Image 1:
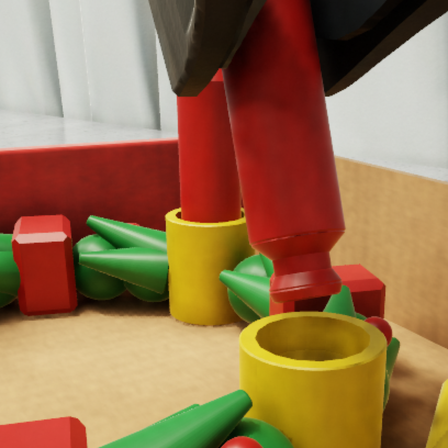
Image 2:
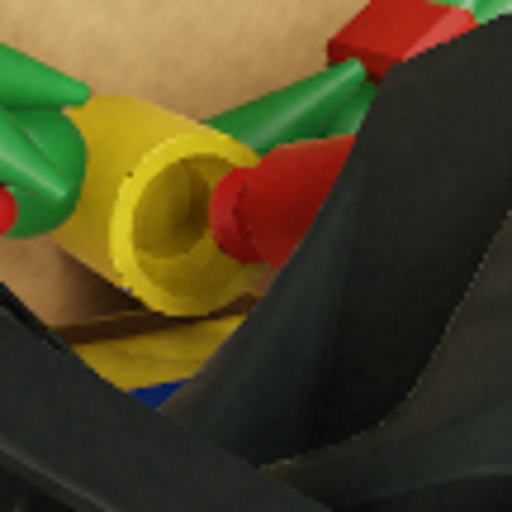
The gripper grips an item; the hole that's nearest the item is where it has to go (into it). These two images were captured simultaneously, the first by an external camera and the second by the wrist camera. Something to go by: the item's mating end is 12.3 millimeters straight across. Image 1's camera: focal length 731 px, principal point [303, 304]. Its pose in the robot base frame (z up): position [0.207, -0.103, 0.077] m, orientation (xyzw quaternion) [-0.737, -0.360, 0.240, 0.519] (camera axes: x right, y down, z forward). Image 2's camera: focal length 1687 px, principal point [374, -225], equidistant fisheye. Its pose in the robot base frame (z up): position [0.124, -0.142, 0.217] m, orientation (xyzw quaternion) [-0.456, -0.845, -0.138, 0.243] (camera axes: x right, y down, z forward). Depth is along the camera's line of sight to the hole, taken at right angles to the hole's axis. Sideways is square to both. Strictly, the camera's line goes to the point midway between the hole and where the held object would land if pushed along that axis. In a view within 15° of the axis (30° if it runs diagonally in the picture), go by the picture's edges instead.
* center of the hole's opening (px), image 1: [312, 337]
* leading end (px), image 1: [307, 298]
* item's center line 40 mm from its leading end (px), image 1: [269, 57]
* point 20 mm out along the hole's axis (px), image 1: [316, 216]
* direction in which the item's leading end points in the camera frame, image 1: [0.16, 0.99, 0.02]
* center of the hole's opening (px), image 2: [197, 225]
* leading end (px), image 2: [239, 216]
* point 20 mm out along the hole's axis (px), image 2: [274, 266]
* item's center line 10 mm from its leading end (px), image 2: [294, 210]
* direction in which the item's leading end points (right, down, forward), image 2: [-0.72, 0.26, 0.65]
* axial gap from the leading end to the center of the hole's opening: 5 mm
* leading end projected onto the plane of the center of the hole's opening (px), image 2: [220, 206]
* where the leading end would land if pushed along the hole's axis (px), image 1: [306, 328]

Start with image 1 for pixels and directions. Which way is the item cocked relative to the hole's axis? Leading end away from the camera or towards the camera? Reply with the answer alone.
towards

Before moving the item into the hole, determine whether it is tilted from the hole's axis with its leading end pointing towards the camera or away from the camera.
towards

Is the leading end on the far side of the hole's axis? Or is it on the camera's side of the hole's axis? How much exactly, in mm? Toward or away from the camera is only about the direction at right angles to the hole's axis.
far side, 4 mm

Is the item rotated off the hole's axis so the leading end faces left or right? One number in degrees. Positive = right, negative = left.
10

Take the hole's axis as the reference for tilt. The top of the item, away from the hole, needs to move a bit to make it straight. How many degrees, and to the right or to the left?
10° to the right

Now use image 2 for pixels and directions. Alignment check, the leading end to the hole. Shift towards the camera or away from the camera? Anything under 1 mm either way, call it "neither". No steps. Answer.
towards

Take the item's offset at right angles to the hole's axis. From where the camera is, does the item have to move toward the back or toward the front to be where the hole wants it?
front
